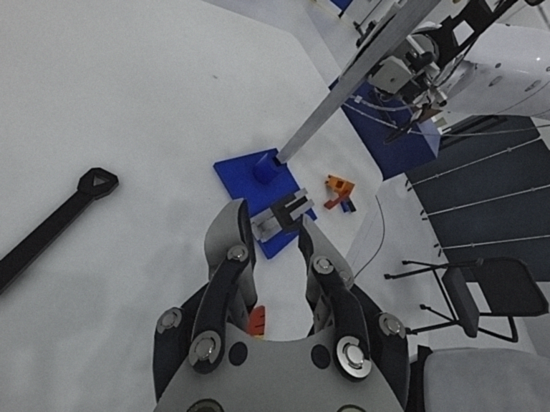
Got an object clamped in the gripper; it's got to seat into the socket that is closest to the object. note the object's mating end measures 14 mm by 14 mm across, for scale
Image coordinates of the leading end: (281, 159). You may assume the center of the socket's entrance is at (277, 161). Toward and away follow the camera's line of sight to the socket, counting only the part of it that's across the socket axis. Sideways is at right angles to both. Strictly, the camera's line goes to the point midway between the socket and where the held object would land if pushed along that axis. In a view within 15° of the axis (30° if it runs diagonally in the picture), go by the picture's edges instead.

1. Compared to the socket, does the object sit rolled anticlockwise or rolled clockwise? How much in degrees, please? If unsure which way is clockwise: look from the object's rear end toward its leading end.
Hard to tell from this view: probably between 2° clockwise and 35° anticlockwise. I'd look again from closer, or from another side.
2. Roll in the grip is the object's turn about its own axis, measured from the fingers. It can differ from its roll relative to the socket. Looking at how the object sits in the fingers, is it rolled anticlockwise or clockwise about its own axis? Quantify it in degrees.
Can't tell exactly from this view: somewhere between 27° clockwise and 10° anticlockwise. A closer look or another angle would help.
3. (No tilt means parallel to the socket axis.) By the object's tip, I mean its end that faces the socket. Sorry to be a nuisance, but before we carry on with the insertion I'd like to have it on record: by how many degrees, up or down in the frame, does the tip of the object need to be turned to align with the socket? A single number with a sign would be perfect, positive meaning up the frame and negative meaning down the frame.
+6°
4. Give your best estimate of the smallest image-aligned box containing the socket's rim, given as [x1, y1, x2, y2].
[271, 155, 283, 166]
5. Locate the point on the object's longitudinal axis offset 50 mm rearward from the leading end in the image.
(305, 132)
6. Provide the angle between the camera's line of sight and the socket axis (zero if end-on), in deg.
51°
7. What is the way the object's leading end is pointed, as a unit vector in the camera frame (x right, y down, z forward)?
[-0.54, 0.44, 0.72]
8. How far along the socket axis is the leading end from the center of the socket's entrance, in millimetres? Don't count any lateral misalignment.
7.6 mm
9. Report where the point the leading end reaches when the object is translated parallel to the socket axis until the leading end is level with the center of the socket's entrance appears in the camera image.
(278, 162)
